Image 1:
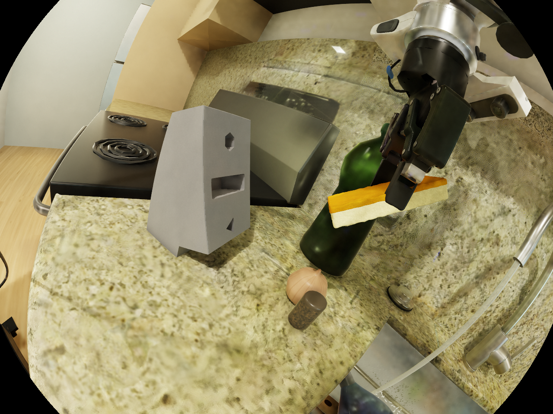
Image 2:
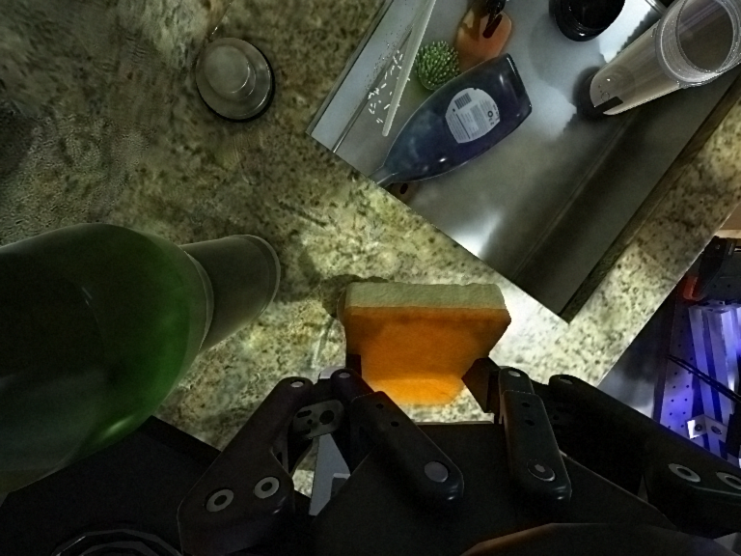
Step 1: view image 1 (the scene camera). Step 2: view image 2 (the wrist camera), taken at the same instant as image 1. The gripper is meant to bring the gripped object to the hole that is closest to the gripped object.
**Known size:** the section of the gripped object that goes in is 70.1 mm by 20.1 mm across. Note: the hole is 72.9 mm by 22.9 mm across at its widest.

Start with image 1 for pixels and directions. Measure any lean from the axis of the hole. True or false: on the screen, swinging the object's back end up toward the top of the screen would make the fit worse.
True
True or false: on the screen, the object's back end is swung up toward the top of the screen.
True
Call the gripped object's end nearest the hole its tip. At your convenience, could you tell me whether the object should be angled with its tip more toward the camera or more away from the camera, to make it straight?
Away
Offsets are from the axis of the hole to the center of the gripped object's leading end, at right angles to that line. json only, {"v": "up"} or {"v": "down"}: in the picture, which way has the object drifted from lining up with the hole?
{"v": "down"}
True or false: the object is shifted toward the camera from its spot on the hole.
True
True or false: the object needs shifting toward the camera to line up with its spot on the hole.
False
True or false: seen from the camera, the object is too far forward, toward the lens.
True
